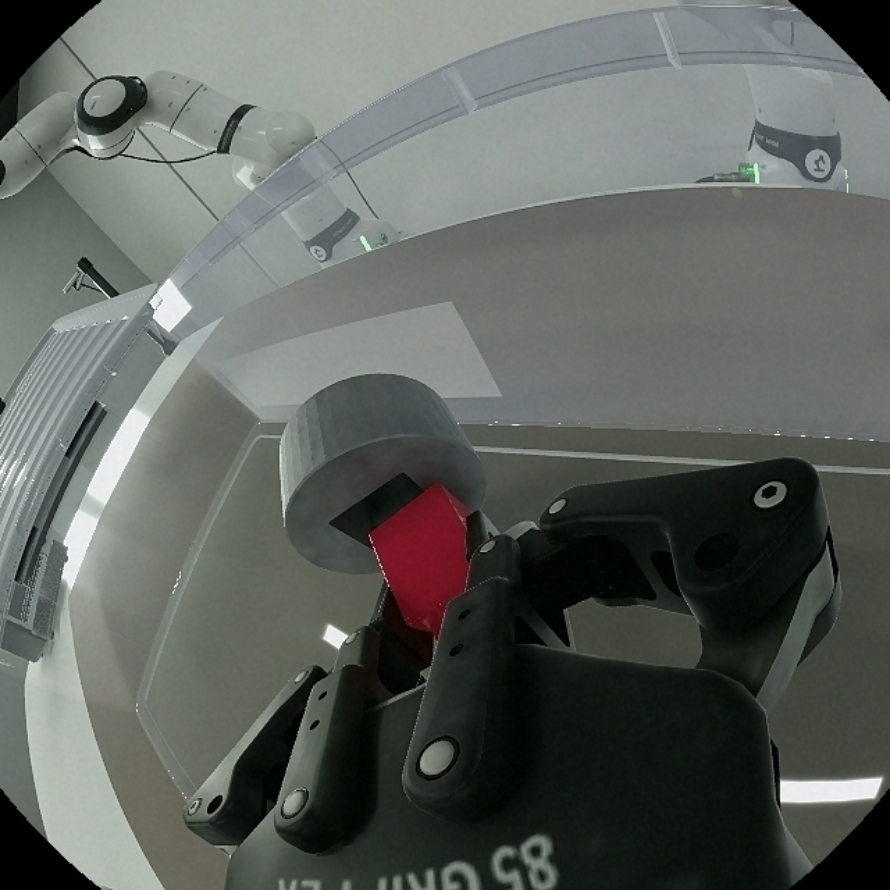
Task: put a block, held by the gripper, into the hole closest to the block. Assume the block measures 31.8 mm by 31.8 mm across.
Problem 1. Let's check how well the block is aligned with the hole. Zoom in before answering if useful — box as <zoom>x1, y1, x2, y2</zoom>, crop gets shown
<zoom>290, 370, 590, 670</zoom>
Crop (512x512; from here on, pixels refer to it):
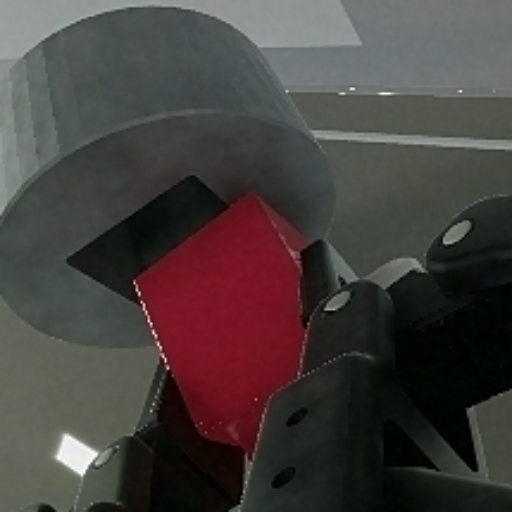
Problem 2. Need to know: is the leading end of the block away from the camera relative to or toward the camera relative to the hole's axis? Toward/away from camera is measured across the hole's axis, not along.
Away
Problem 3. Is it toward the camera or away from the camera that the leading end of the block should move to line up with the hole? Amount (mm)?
Toward, 6.0 mm
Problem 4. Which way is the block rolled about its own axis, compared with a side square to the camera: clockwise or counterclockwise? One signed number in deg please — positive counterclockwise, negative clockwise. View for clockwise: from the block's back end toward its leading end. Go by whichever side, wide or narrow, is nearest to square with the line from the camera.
17
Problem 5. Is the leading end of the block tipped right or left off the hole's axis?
Left
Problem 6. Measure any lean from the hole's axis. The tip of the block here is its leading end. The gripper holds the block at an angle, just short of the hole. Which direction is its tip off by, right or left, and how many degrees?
Left, 4 degrees
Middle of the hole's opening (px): [171, 252]
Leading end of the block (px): [229, 264]
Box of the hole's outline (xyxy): [62, 173, 270, 315]
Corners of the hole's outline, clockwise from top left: [62, 261], [192, 173], [270, 243], [155, 315]
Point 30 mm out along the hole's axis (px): [213, 371]
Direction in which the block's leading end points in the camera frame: [-0.40, -0.61, 0.68]
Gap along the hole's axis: 4.0 mm
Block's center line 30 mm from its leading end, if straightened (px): [278, 381]
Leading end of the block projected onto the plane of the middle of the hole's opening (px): [223, 251]
